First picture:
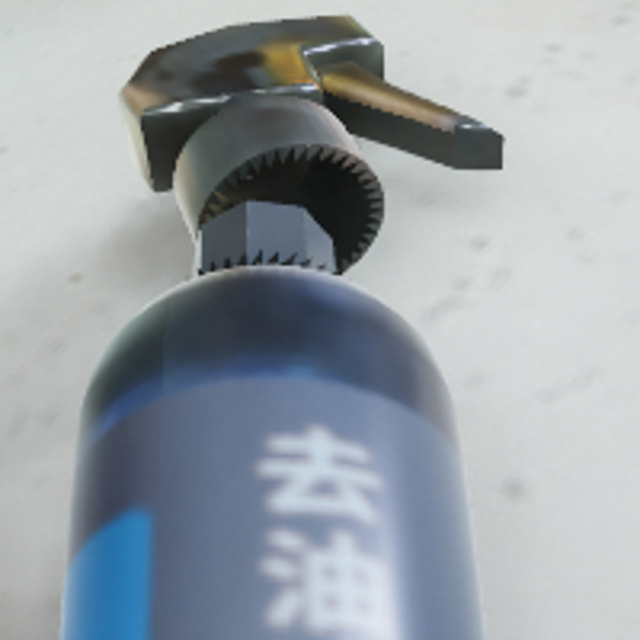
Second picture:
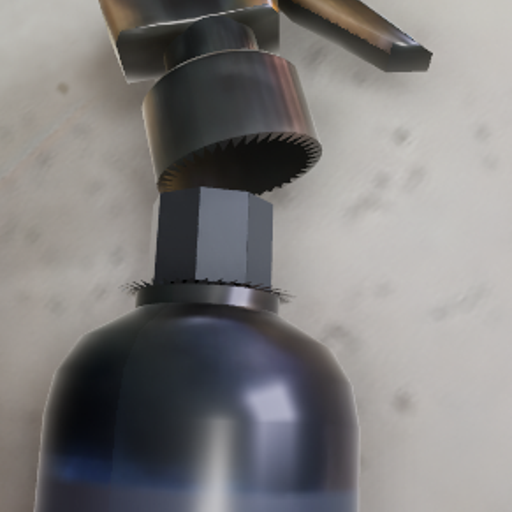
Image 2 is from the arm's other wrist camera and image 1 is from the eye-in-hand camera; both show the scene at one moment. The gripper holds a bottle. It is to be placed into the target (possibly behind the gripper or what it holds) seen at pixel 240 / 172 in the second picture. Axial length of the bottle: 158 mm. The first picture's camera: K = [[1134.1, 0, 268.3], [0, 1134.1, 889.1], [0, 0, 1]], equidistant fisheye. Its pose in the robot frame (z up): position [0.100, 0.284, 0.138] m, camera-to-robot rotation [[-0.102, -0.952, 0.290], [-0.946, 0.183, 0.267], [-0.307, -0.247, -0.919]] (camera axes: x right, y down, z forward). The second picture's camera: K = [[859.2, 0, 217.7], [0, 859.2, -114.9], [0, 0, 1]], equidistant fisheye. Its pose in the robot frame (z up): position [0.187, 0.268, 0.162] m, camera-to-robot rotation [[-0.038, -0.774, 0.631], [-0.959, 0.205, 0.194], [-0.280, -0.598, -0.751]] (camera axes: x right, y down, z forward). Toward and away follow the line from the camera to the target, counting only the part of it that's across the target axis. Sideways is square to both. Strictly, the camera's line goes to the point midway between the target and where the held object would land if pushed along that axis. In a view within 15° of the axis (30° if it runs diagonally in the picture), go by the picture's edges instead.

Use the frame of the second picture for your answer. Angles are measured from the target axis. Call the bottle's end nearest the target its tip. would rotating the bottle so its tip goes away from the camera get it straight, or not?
yes

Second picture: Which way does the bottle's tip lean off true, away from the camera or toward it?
Toward

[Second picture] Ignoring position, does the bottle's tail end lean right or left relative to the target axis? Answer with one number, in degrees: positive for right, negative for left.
-15
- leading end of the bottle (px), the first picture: [262, 251]
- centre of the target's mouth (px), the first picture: [292, 224]
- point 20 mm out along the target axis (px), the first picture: [333, 302]
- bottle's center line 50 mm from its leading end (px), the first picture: [269, 518]
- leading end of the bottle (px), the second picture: [212, 205]
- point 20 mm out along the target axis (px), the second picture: [267, 278]
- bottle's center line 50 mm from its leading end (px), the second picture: [197, 495]
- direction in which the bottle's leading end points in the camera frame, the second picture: [0.04, -0.78, 0.62]
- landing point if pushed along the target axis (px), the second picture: [206, 179]
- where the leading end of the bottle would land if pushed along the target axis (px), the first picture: [253, 232]
